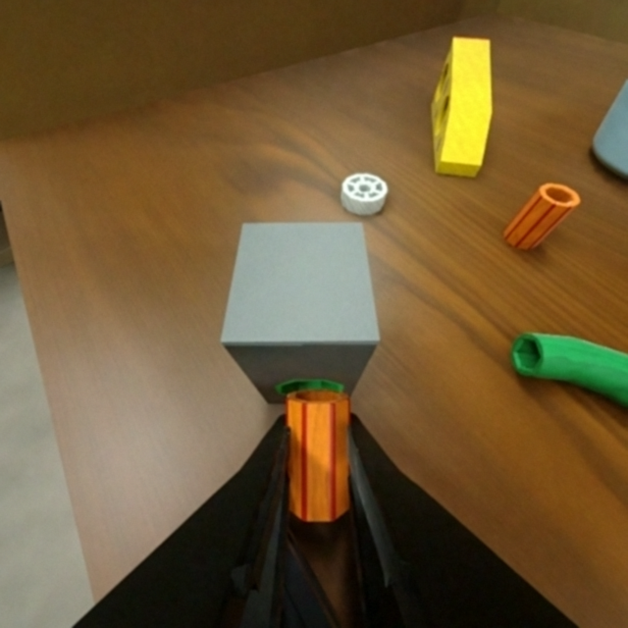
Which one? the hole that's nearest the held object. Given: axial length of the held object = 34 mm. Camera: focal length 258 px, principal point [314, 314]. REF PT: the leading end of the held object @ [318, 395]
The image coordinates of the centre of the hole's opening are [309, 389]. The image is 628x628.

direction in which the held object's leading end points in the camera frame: [0.00, -1.00, 0.08]
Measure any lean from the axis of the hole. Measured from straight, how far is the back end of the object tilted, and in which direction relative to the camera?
26.0°, away from the camera
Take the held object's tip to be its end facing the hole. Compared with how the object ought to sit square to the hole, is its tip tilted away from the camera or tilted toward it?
Toward it
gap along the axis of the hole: 4.8 mm
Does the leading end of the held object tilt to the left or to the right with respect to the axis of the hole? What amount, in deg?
right, 0.5 deg
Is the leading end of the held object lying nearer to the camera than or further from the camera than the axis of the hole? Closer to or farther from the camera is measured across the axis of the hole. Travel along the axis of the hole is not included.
nearer
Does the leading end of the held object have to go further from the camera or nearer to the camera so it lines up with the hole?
further
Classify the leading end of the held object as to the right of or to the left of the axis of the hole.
right
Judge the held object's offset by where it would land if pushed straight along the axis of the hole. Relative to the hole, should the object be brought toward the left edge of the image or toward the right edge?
It should be brought toward the left edge.
